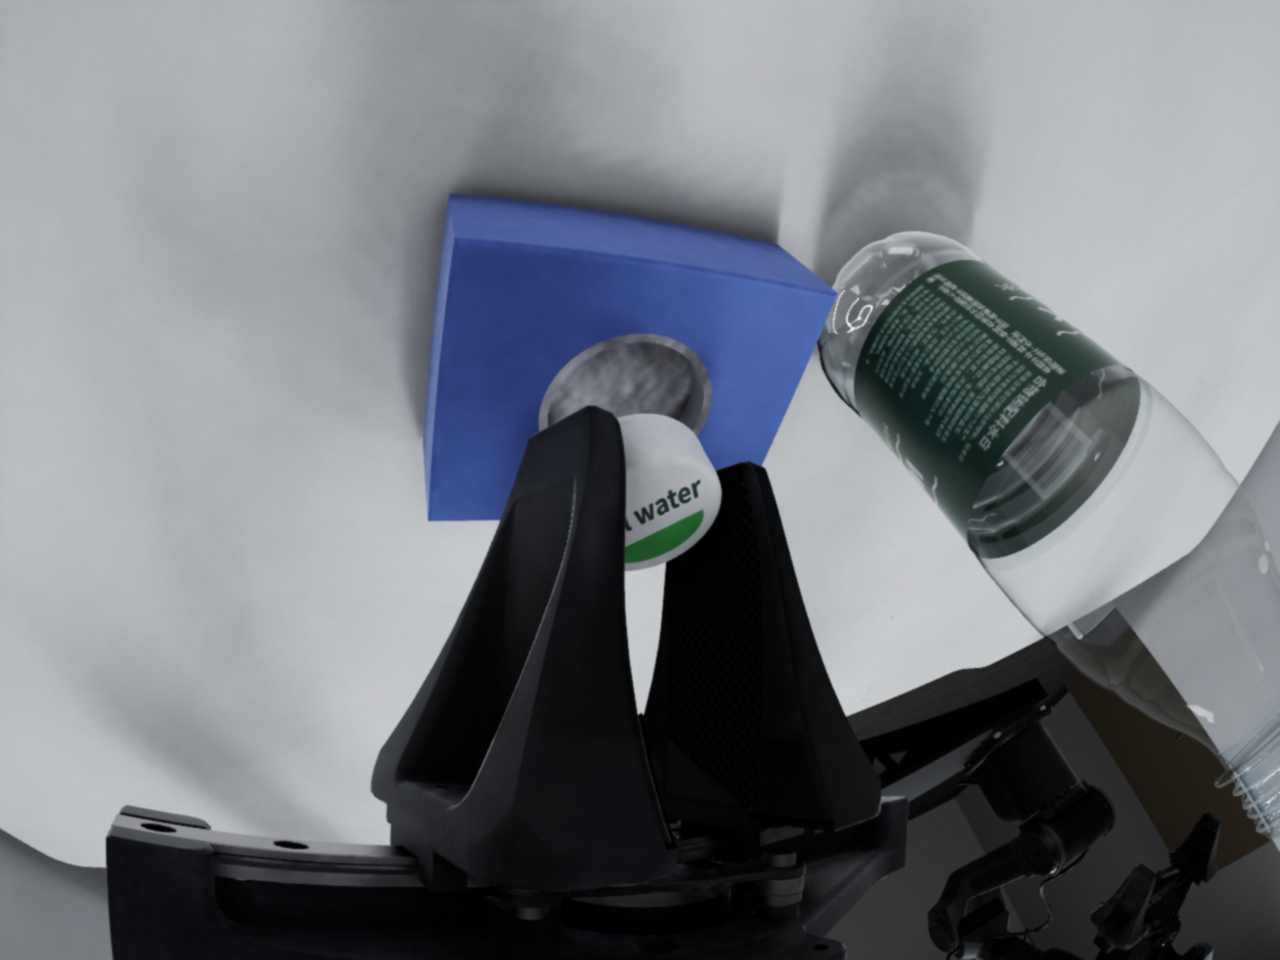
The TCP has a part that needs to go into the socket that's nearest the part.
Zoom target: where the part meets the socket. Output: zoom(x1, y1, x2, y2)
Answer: zoom(390, 330, 810, 750)
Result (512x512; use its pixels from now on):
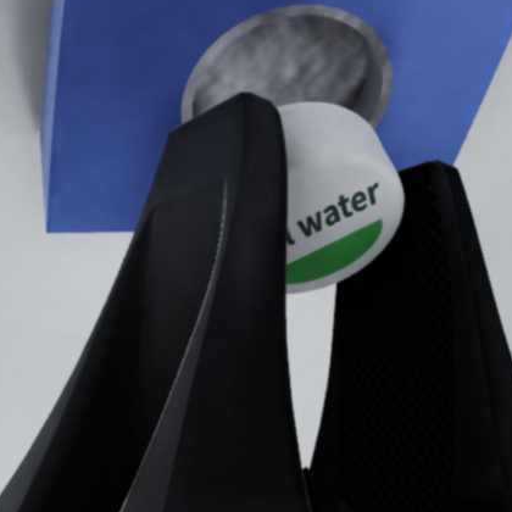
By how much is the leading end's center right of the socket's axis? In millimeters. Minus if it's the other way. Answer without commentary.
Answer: -5.4
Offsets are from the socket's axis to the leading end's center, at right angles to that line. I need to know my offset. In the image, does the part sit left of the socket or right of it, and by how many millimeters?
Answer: Left of it, 5.4 mm
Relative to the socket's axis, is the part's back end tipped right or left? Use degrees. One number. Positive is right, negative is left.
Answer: 0
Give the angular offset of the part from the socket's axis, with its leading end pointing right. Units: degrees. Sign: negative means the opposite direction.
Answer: 0
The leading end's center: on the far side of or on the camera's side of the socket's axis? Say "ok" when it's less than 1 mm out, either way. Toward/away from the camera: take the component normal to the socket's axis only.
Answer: camera's side
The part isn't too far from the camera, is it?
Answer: No, it isn't.
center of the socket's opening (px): (290, 101)
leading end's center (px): (292, 179)
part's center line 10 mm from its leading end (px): (310, 221)
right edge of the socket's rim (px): (379, 60)
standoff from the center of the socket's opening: 20.9 mm
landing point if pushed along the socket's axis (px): (260, 106)
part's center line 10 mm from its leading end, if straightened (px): (310, 221)
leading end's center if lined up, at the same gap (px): (325, 173)
